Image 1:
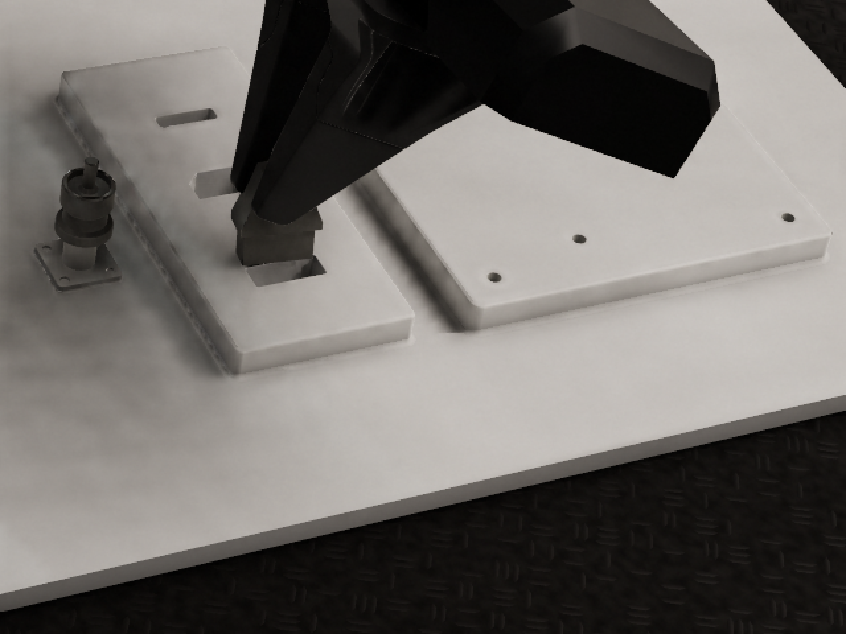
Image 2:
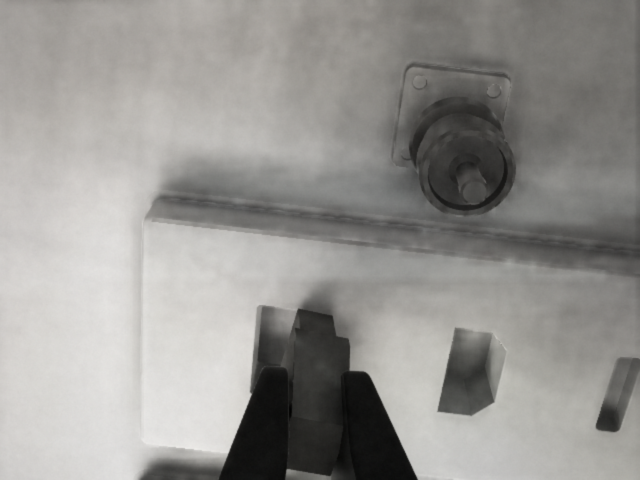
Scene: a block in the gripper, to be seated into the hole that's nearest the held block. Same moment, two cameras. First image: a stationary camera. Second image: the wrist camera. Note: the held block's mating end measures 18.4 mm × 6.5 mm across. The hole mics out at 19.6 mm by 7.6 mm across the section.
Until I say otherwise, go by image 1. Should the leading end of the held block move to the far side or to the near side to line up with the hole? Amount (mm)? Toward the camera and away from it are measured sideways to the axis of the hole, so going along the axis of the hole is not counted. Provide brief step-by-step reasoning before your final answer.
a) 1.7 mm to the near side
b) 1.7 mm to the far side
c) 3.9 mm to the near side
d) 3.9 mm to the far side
Image 1: leading end at [274, 255], hole at [285, 270]
Image 2: leading end at [302, 354], hole at [273, 353]
Let g be the gap along the axis, d the offset away from image 1's camera, and s the offset to the right in image 1
s ≈ -3.6 mm
In image 1 it looks 3.3 mm out along the axis: 0.77 g + 0.64 d = 3.3
In image 2 it looks 5.1 mm across the axis (right is positive): 0.89 d - 0.45 s = 5.1
Solving: g = 1.0 mm, d = 3.9 mm
=> c
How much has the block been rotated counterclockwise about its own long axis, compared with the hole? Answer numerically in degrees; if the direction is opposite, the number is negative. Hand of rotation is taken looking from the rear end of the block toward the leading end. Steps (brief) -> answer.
Across its leading end, its midline runs from [238, 258] to [309, 251]
Matched to the hole, that would run from [241, 262] to [307, 248]
So it's rolled about 10° clockwise
=> -10
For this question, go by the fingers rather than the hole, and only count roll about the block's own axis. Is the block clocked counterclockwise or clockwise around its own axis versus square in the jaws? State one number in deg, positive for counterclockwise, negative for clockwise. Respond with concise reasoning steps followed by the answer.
Across its leading end, its midline runs from [238, 258] to [309, 251]
Square in the fingers, that would run from [240, 261] to [307, 248]
So it's rolled about 9° clockwise
=> -9
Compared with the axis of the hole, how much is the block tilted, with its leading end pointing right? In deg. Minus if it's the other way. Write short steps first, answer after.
Leading end at [274, 255]
10 mm back along its center line: [276, 222]
If it were straight, that would be at [279, 224]
The difference has a component of 3.3 px left
At about 4.0 px/mm, that's 3.3 / 4.0 = 0.8 mm
Its rear end leans asin(0.8 / 10) = 5° that way, so its leading end points right
=> 5
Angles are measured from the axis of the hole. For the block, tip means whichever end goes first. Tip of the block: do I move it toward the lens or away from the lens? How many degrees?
Away from the lens, 5°
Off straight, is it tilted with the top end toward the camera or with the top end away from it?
Top away
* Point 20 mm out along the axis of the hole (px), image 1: [296, 209]
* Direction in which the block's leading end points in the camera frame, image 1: [-0.09, 0.82, 0.57]
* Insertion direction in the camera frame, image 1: [-0.16, 0.75, 0.64]
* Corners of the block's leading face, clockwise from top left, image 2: [297, 308], [333, 315], [305, 398], [272, 392]
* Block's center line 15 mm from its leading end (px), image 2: [306, 404]
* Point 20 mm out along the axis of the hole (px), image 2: [261, 421]
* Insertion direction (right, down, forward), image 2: [0.05, -0.42, 0.91]
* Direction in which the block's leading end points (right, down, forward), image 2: [-0.08, -0.41, 0.91]
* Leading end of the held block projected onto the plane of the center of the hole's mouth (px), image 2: [302, 351]
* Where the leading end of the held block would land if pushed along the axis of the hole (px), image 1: [273, 258]
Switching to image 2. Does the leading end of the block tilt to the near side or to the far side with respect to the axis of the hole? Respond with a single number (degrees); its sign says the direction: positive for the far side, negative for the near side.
2
